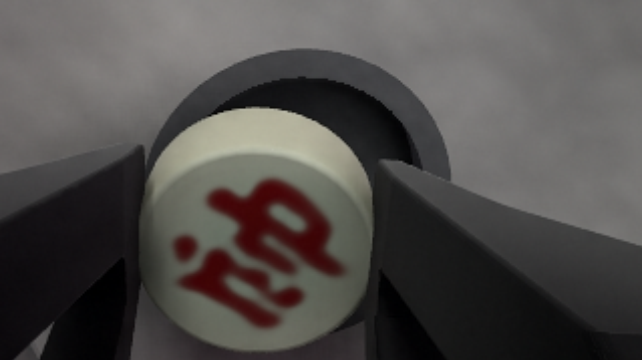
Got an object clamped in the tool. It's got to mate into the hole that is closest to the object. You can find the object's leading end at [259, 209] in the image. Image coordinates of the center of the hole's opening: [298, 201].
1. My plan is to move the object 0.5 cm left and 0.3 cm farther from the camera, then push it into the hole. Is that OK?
No. That move goes the wrong way. Tilt the object's back end 9° right and 4° closer to the camera, pivoting on its leading end. Move the object 0.5 cm right and 0.3 cm farther from the camera. Then push it straight in.
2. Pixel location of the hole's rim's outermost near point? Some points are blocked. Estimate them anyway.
[264, 82]
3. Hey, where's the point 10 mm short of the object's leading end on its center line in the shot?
[256, 254]
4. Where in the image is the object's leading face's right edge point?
[371, 184]
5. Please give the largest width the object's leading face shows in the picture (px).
229 px
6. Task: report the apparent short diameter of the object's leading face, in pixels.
199 px
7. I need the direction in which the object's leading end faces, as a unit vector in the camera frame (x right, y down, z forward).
[0.00, -0.48, 0.88]
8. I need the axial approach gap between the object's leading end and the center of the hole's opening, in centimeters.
0.6 cm
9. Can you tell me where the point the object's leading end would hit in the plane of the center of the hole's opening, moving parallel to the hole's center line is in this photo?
[254, 190]
